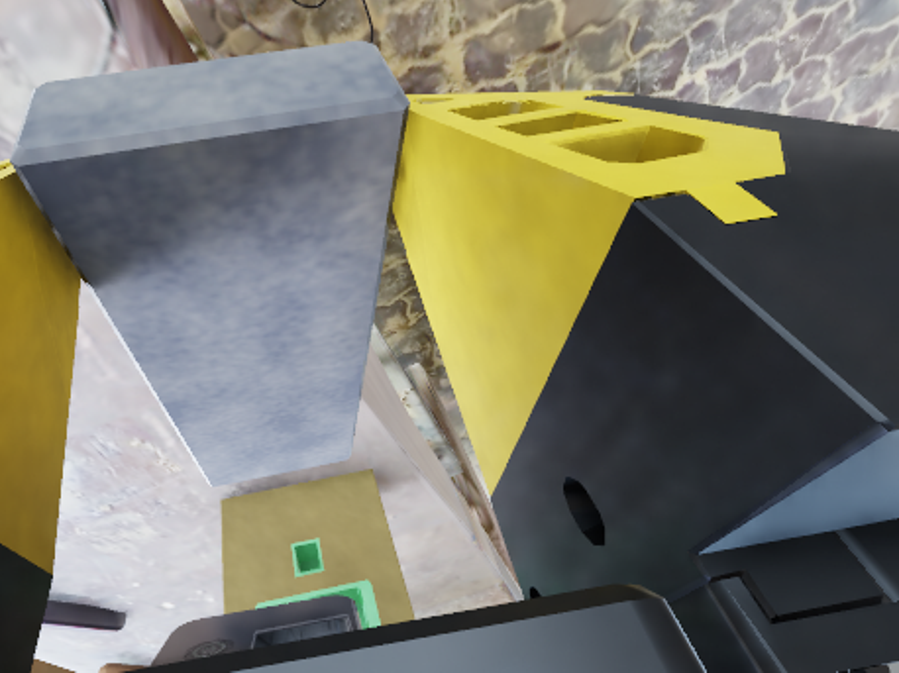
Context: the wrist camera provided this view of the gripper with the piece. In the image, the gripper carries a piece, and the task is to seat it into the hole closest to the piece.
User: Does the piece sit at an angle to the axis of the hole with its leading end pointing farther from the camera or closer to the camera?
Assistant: farther

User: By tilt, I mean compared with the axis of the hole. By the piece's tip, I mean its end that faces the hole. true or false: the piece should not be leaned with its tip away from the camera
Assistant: true

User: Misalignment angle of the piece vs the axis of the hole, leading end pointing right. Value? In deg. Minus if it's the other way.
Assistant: -1

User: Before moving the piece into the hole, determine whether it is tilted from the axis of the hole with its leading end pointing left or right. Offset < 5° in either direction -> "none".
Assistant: none

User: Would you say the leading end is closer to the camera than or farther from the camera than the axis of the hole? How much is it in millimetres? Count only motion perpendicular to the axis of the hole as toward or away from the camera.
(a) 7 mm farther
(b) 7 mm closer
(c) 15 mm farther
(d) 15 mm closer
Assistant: a

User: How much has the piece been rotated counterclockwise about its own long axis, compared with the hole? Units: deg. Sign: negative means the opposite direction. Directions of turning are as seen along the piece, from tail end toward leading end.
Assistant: +1

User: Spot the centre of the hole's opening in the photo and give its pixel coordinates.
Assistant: [316, 618]

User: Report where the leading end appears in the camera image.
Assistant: [277, 448]

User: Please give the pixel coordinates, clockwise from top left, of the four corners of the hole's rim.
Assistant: [266, 606], [360, 586], [369, 630], [269, 652]

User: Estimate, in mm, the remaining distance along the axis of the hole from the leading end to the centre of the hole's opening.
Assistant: Hard to tell from this far: about 154 to 194 mm. A closer look would help.

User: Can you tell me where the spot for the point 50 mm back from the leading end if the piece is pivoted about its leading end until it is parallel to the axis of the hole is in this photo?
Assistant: [259, 372]

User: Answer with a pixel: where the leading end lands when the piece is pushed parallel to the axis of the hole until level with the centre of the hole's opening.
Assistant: [314, 603]
